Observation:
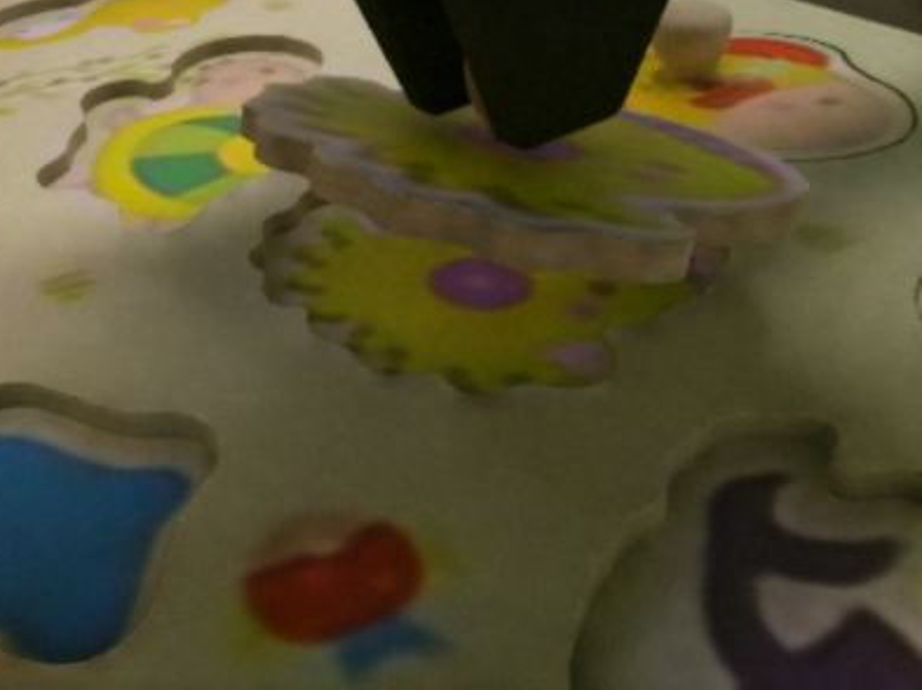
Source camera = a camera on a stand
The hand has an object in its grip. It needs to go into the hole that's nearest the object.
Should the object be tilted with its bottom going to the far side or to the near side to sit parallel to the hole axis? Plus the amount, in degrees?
10° to the far side
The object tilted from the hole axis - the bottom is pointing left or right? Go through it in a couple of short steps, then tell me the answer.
Bottom at (512, 172)
10 mm back along its center line: (528, 79)
If it were straight, that would be at (510, 83)
The difference has a component of 18.1 px right
At about 9.94 px/mm, that's 18.1 / 9.94 = 1.8 mm
Its tail end leans asin(1.8 / 10) = 10° that way, so its bottom points left
Final answer: left
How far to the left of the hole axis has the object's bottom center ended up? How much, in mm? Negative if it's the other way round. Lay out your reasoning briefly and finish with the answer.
Bottom at (512, 172), hole at (479, 255)
Gap along the axis ≈ 19.2 mm
Pushed straight in, it lands at (514, 326)
Its miss has a component of 32.6 px right
Scale that way ≈ 8.47 px/mm
Offset = 32.6 / 8.47 = 3.8 mm
Final answer: -3.8
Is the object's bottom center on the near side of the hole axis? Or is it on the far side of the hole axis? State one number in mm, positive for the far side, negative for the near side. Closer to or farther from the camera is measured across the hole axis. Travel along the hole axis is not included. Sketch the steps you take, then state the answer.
Bottom at (512, 172), hole at (479, 255)
Gap along the axis ≈ 19.2 mm
Pushed straight in, it lands at (514, 326)
Its miss has a component of 71.8 px to the near side
Scale that way ≈ 4.3 px/mm
Offset = 71.8 / 4.3 = 16.7 mm
Final answer: -16.7
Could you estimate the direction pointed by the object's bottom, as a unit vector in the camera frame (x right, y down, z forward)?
[-0.12, 0.94, 0.33]
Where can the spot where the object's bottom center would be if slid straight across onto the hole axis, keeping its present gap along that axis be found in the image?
(475, 113)
